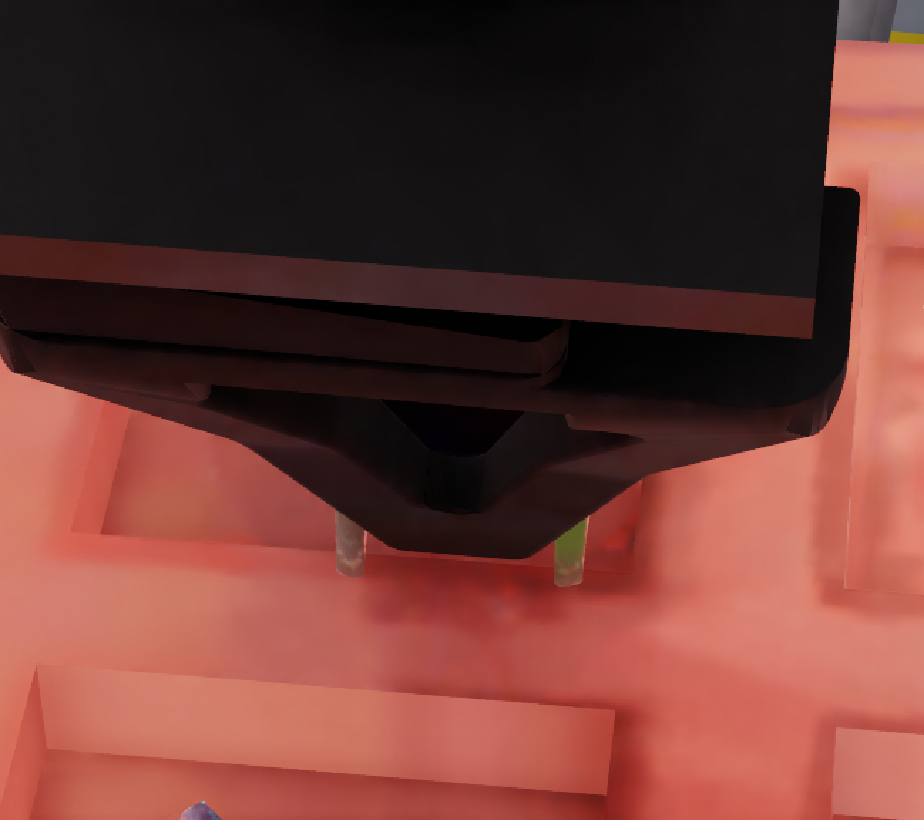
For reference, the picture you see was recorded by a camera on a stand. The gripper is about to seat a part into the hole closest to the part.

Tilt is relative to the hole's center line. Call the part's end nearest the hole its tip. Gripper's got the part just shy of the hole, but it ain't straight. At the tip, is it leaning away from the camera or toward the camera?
Away
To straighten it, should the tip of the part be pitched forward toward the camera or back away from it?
The tip should be pitched forward toward the camera.
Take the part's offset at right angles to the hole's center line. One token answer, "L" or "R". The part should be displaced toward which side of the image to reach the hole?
L
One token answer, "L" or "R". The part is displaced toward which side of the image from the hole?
R
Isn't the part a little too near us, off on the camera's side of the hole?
Yes
